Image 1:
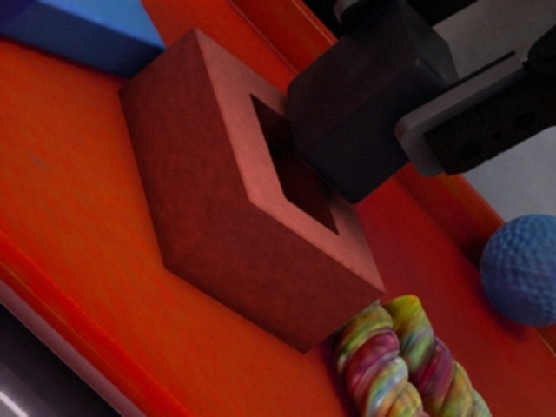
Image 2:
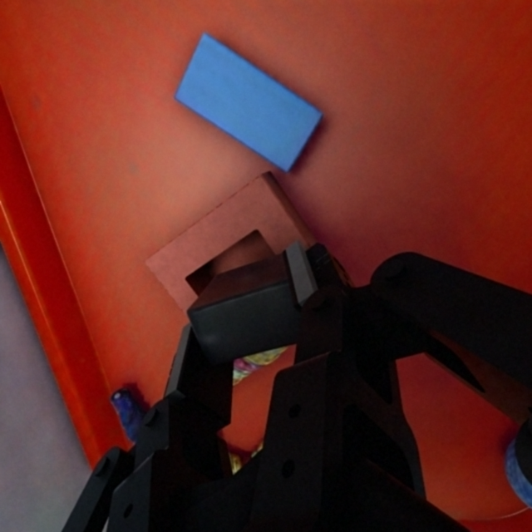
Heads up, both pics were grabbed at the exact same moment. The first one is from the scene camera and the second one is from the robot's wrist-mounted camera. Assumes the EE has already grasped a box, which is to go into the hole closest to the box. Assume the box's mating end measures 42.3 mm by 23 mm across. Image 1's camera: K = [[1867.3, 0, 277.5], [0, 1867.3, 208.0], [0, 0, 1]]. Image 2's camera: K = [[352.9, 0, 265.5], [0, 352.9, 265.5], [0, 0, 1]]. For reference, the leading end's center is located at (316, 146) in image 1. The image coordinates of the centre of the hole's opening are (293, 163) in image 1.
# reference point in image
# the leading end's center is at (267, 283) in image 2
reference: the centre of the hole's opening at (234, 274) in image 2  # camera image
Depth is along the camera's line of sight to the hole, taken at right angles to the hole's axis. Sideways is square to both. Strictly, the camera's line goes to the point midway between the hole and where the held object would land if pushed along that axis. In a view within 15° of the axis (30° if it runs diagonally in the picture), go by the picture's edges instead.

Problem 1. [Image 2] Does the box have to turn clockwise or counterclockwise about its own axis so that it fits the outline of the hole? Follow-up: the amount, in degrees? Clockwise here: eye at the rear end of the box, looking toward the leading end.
15 degrees counterclockwise
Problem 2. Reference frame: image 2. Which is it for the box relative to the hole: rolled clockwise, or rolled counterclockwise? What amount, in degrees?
15 degrees clockwise
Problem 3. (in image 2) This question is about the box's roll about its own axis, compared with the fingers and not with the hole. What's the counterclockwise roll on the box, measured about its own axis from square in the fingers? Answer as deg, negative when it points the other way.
-19
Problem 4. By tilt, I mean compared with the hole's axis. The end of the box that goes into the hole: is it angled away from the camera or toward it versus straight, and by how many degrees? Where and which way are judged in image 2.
Away from the camera, 2°
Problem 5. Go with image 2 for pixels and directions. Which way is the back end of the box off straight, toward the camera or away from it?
Toward the camera, by 2°.
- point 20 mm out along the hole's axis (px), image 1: (349, 119)
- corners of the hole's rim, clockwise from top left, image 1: (248, 91), (302, 131), (341, 237), (284, 198)
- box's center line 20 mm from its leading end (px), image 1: (370, 101)
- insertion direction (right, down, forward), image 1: [-0.74, 0.58, 0.33]
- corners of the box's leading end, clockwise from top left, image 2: (217, 273), (301, 246), (318, 293), (235, 317)
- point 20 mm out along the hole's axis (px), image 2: (223, 290)
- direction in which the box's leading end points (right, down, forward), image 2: [0.13, -0.27, 0.95]
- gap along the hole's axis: 3.1 mm
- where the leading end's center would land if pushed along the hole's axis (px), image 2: (267, 281)
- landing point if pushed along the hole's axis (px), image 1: (308, 153)
